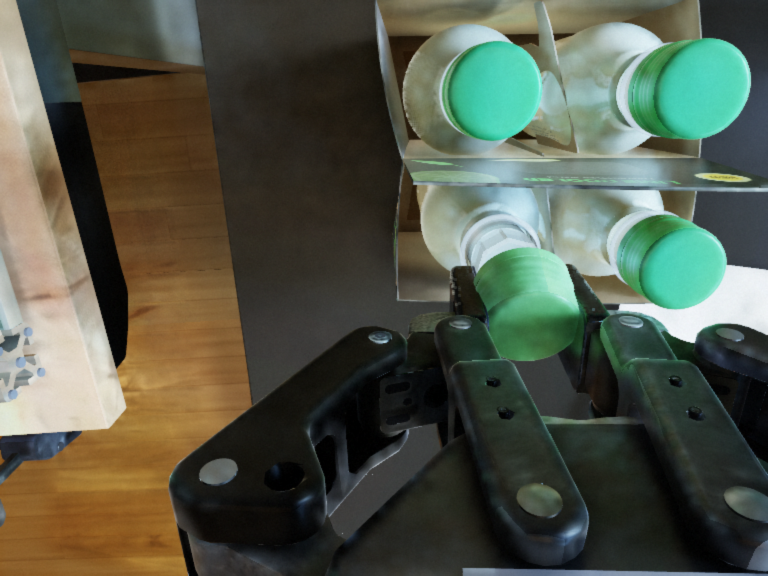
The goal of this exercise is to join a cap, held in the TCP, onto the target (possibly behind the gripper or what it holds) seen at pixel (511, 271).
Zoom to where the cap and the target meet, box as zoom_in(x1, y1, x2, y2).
zoom_in(460, 180, 640, 360)
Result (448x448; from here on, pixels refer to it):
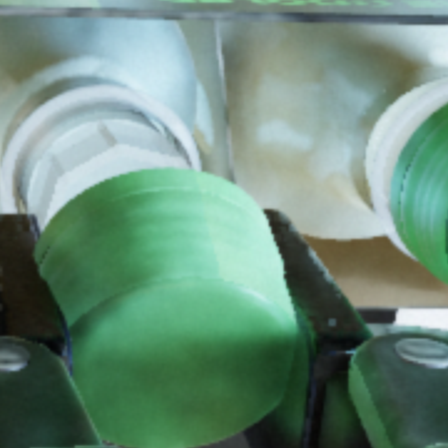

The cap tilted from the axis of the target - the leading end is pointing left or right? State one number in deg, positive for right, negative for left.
1

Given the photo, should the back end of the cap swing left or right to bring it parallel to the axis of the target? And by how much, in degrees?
Right, 1°

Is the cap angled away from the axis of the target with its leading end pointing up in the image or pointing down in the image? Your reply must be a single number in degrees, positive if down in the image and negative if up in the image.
-22

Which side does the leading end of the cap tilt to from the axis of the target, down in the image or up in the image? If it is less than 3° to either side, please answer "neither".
Up

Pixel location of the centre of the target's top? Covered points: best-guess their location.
(127, 227)

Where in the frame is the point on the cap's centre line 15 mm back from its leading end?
(172, 357)

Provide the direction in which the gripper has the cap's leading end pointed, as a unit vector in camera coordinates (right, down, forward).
[0.03, -0.66, 0.75]

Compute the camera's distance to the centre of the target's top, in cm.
17.2 cm

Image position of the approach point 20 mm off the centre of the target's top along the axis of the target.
(162, 283)

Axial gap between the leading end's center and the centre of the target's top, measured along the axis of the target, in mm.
14 mm

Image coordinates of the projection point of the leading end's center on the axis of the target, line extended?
(150, 264)

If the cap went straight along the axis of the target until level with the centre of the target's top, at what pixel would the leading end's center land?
(126, 223)
